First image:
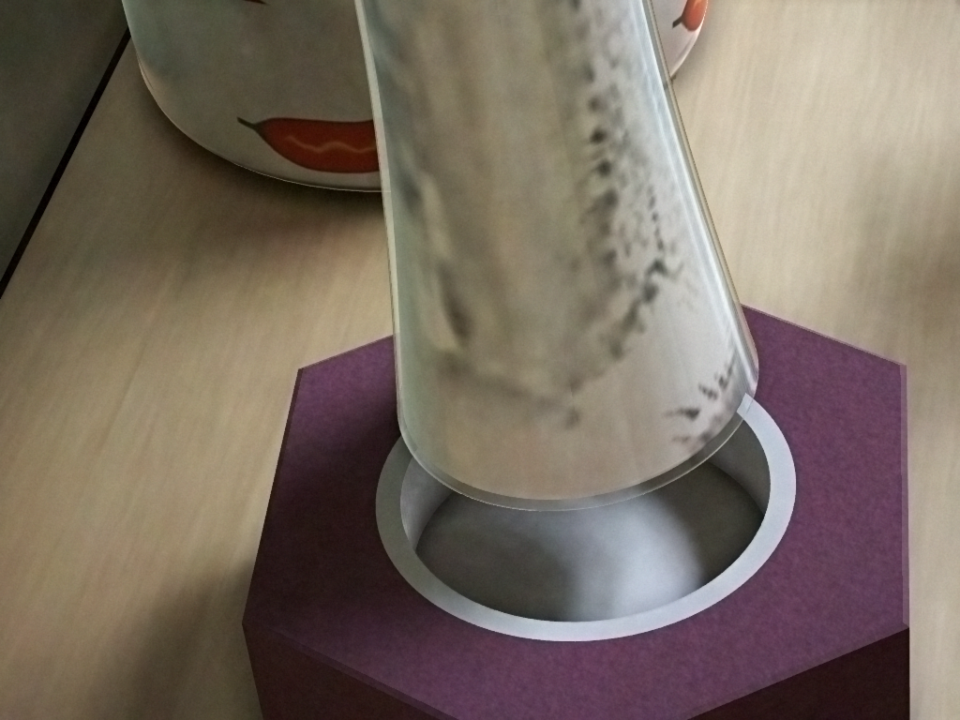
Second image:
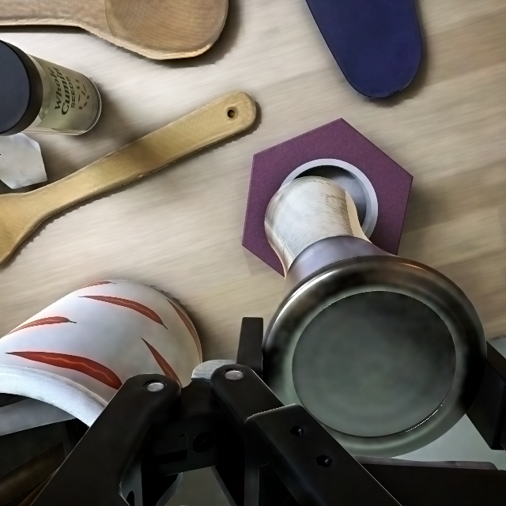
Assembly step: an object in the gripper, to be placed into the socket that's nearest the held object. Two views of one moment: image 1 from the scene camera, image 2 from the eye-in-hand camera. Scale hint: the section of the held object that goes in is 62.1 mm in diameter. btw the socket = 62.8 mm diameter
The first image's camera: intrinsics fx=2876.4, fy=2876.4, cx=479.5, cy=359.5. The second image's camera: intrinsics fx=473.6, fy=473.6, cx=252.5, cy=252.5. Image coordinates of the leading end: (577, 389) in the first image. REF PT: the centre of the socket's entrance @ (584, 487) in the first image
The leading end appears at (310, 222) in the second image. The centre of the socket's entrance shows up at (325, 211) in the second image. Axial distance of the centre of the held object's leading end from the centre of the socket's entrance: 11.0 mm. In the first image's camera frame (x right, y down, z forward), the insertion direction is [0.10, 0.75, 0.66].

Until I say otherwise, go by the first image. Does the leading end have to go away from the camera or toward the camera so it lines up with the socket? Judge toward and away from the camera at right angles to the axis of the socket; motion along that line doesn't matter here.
toward
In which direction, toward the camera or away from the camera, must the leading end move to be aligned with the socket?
toward
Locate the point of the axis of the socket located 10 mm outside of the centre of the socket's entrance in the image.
(579, 444)
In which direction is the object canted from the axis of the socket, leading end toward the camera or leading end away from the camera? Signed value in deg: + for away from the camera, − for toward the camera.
-2
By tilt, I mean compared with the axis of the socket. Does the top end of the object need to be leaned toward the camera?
Yes
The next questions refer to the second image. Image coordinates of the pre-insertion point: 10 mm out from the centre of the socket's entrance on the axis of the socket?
(327, 213)
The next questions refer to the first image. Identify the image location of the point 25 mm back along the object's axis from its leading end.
(555, 276)
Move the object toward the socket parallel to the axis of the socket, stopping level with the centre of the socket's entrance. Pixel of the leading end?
(582, 437)
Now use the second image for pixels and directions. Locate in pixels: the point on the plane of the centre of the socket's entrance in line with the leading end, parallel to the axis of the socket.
(309, 220)
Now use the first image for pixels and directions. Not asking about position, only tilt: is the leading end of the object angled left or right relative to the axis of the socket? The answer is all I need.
right
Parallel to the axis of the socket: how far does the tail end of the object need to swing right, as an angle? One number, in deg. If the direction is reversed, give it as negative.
4
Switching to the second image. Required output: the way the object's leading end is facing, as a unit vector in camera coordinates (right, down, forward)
[0.02, -0.28, 0.96]
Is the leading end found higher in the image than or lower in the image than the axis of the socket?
lower
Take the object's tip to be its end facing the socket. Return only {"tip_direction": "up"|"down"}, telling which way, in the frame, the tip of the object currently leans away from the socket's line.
{"tip_direction": "up"}
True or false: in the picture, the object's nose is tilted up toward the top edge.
True
